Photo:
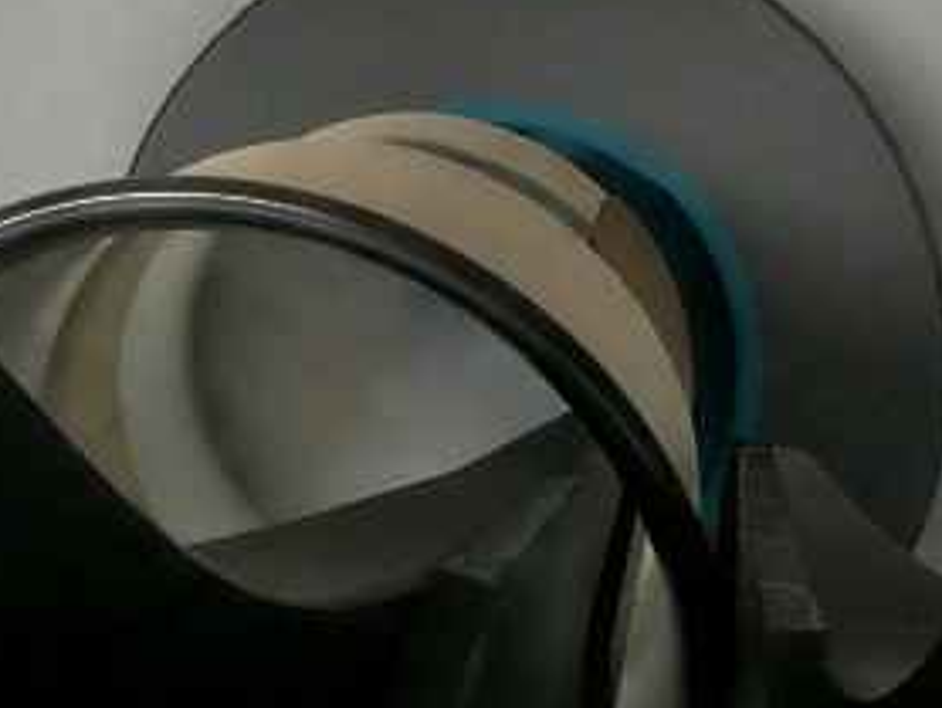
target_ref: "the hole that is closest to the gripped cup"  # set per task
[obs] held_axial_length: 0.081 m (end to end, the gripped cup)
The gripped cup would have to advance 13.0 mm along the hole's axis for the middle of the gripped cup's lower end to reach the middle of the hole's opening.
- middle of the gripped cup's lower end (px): [430, 361]
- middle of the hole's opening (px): [486, 365]
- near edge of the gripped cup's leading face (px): [665, 302]
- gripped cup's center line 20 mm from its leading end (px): [396, 413]
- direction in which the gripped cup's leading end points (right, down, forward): [0.11, -0.29, 0.95]
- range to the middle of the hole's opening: 19.8 cm
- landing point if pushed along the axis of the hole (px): [462, 354]

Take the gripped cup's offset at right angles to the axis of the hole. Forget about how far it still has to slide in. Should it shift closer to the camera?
Yes

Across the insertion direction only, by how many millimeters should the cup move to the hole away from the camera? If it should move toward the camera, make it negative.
-3.2 mm

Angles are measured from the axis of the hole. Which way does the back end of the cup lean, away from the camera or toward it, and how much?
Toward the camera, 5 degrees.

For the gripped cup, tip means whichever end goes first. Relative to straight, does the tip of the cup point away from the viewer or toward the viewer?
away

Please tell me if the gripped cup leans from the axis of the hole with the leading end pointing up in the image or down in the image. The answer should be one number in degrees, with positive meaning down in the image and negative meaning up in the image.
-15

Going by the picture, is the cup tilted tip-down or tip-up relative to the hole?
tip-up

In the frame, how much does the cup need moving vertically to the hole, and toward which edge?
2.2 mm, toward the bottom edge

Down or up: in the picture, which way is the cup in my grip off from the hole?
up
